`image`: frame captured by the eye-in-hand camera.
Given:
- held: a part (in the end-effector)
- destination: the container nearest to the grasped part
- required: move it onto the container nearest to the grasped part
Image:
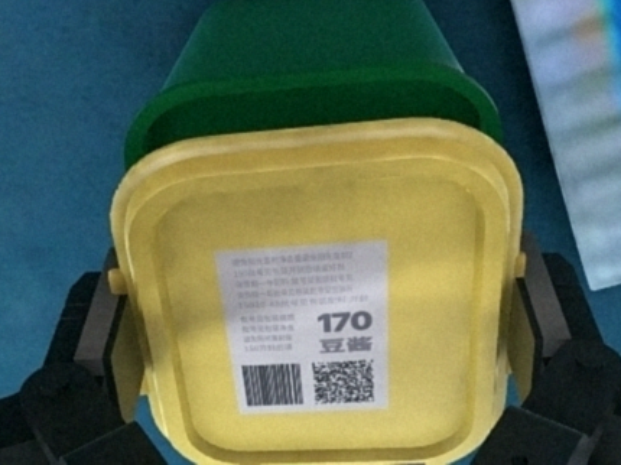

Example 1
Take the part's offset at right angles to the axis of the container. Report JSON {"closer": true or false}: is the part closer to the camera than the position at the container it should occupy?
{"closer": false}
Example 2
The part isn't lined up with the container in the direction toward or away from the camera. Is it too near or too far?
Too far
